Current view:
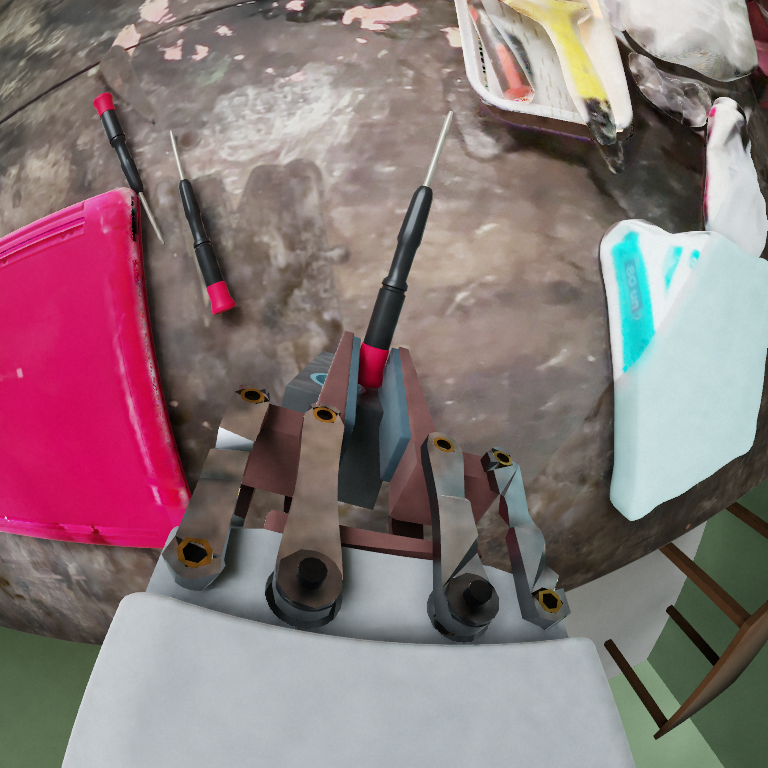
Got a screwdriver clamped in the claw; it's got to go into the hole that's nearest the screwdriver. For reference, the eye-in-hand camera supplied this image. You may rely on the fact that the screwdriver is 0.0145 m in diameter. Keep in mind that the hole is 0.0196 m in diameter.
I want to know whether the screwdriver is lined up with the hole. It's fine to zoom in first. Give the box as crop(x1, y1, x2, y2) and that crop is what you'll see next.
crop(270, 250, 460, 440)
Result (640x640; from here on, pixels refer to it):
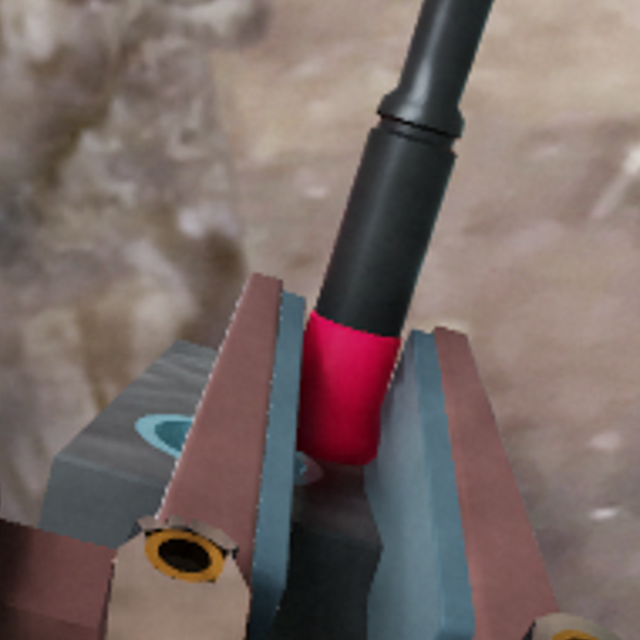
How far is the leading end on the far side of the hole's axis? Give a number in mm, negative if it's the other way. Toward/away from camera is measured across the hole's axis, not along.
0
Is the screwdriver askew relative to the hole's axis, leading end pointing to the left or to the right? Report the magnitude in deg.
left, 0.5 degrees
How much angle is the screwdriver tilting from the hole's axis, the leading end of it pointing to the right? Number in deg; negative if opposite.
-0.5
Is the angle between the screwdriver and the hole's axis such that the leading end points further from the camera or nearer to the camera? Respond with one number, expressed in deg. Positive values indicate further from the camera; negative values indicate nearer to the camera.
0.7
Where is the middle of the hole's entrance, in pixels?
(229,448)
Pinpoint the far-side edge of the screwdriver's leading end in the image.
(321,431)
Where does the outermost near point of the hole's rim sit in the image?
(221,467)
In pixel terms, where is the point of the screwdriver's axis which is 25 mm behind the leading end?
(379,251)
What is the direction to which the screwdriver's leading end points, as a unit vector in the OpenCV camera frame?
[-0.29, 0.93, 0.23]
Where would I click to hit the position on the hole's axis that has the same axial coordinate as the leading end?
(237,420)
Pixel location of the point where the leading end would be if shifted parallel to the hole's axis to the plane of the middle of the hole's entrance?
(311,472)
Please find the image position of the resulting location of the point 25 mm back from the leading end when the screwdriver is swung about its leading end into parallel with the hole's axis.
(377,251)
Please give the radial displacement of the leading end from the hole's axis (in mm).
11 mm
